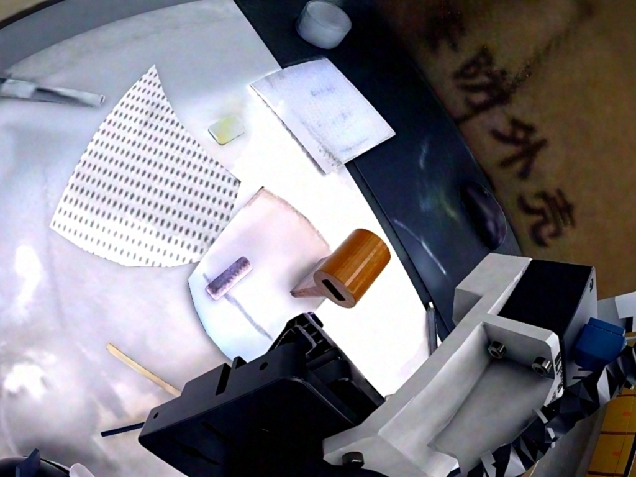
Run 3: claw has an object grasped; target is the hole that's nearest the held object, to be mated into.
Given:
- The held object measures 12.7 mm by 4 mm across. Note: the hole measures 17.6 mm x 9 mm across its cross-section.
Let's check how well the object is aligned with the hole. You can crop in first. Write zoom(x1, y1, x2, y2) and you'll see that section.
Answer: zoom(280, 260, 380, 360)
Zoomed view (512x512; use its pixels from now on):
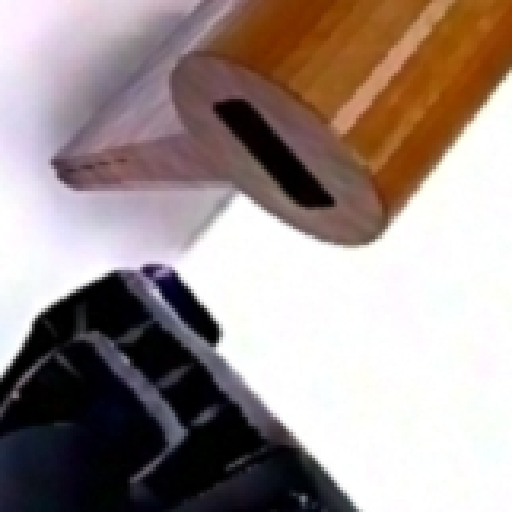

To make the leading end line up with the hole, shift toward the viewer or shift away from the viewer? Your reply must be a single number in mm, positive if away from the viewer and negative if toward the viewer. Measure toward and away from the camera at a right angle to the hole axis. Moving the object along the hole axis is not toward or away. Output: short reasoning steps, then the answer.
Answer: Leading end at x=190, y=294, hole at x=273, y=155
Gap along the axis ≈ 18.7 mm
Pushed straight in, it lands at x=288, y=180
Its miss has a component of 9.5 px away from the viewer
Scale that way ≈ 3.35 px/mm
Offset = 9.5 / 3.35 = 2.8 mm
So: -2.8

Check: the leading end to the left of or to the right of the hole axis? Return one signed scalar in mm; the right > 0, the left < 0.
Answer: 3.3

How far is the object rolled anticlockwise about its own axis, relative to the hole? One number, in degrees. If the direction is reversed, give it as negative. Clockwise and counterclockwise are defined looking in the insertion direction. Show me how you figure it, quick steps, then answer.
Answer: Across its leading end, its midline runs from x=158, y=257 to x=220, y=331
Matched to the hole, that would run from x=154, y=256 to x=224, y=332
So it's rolled about 8° clockwise
So: -8
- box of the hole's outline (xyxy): [207, 96, 340, 209]
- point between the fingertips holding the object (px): x=130, y=347
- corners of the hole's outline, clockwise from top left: x=207, y=103, x=244, y=96, x=340, y=206, x=300, y=209
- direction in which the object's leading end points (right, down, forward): [0.62, -0.62, 0.47]
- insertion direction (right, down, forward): [0.62, -0.62, 0.48]
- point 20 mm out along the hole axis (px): x=165, y=278
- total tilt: 0°
